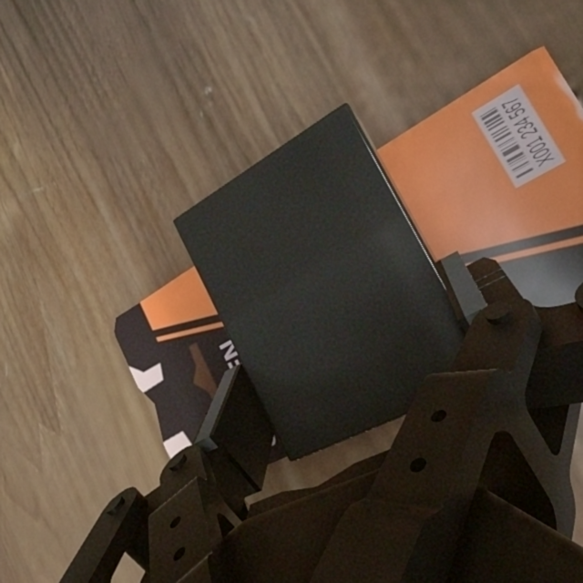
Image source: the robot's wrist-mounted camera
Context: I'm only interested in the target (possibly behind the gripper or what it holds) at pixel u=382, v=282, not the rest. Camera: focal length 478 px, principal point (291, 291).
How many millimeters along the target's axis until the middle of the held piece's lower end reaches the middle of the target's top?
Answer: Can't tell exactly when looking along the axis: roughly 25 to 44 mm. A side view would settle it.
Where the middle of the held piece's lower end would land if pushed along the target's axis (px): (351, 284)
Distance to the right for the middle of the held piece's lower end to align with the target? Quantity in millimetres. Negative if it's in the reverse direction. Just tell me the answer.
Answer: 12
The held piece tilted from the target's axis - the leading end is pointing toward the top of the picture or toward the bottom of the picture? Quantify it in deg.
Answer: Up, 1 degree
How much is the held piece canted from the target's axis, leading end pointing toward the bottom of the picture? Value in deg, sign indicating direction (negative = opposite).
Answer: -1
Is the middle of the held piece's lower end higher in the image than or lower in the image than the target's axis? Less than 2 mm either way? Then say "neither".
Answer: neither
